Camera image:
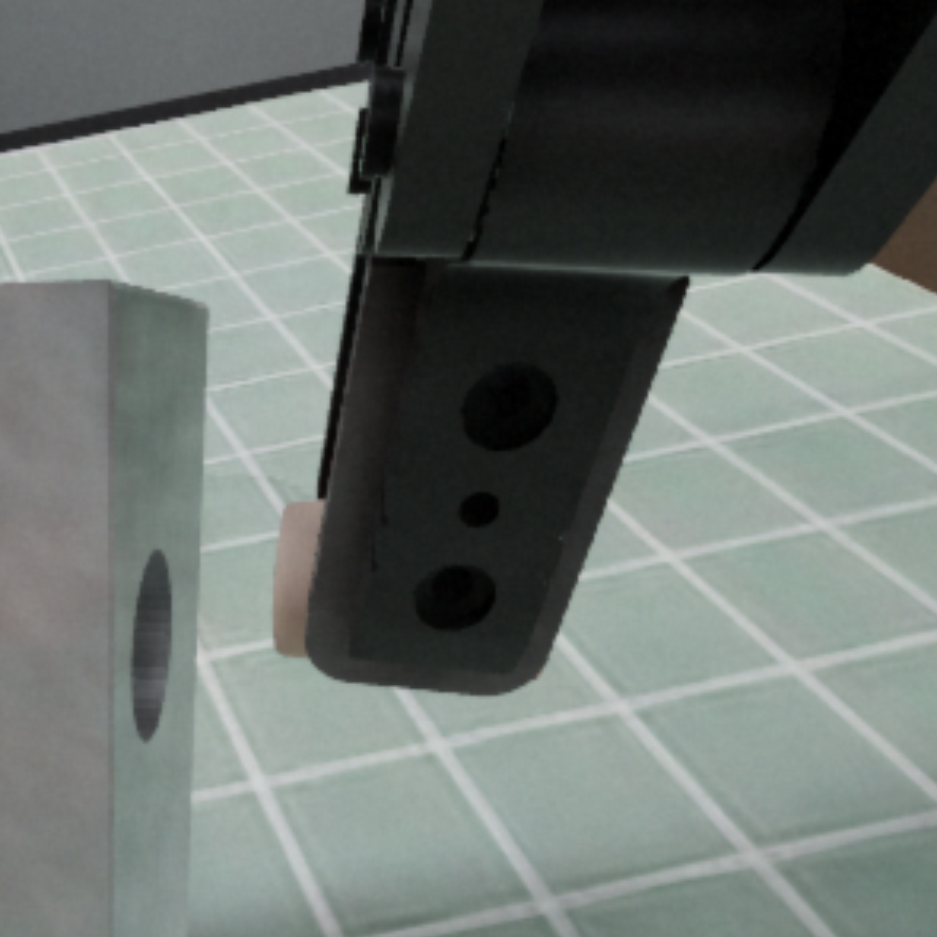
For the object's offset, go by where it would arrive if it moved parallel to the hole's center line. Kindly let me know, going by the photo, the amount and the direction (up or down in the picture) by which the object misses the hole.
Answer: Up, 8 mm
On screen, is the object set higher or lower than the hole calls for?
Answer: higher
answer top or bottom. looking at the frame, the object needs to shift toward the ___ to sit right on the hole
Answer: bottom
